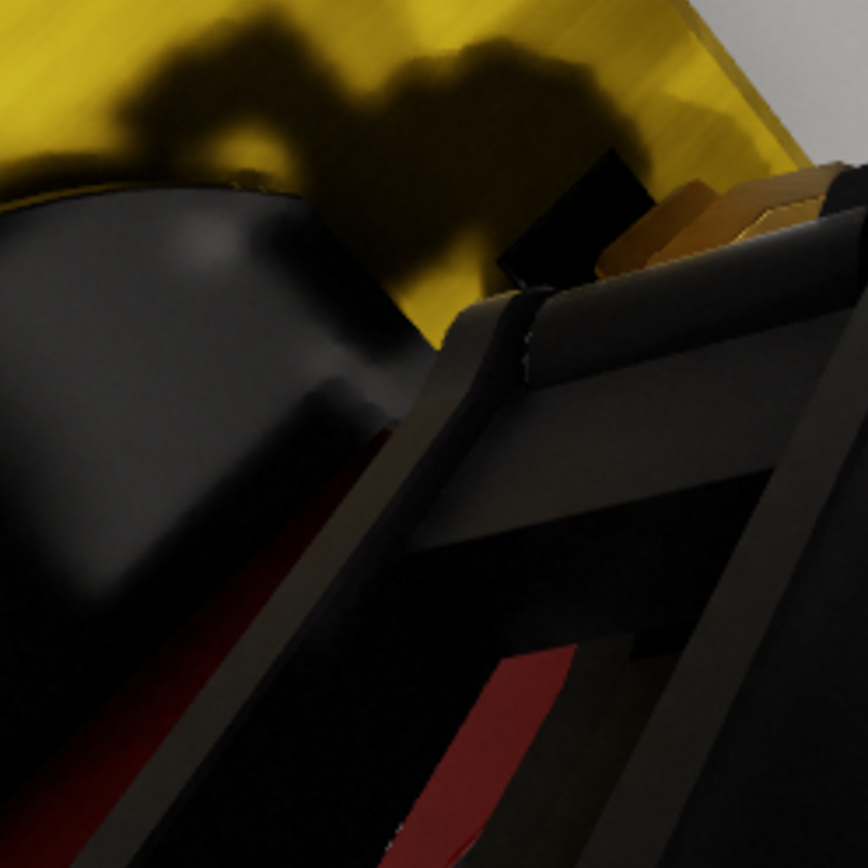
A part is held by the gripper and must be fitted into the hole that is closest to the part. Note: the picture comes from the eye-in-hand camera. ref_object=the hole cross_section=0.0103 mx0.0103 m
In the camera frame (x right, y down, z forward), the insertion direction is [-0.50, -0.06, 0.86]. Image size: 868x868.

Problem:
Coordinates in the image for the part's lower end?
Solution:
(667, 257)
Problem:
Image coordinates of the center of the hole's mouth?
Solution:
(604, 265)
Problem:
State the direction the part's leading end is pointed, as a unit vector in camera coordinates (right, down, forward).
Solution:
[-0.42, -0.27, 0.87]
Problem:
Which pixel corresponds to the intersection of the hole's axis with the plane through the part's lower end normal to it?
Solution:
(679, 279)
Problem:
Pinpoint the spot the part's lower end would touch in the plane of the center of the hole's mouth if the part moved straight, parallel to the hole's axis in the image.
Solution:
(592, 244)
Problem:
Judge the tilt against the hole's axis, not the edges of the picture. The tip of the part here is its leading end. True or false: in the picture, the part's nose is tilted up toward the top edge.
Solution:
True
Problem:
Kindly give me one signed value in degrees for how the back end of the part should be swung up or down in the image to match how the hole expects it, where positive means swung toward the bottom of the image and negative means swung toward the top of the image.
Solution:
-13°
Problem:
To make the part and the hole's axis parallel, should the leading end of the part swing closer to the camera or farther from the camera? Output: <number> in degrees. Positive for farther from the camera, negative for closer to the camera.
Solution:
-2
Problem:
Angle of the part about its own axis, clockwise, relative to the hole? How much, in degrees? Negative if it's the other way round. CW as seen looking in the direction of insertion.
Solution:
-1
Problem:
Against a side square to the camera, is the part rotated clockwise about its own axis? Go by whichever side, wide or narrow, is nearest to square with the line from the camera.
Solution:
yes
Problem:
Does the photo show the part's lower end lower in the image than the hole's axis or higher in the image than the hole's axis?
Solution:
higher
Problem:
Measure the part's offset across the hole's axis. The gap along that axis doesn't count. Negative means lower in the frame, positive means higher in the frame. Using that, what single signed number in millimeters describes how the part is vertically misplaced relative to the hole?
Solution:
+1.3 mm
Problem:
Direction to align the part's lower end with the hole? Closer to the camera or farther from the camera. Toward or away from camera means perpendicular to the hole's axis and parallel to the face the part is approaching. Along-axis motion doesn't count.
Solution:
farther
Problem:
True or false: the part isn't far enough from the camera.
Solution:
True
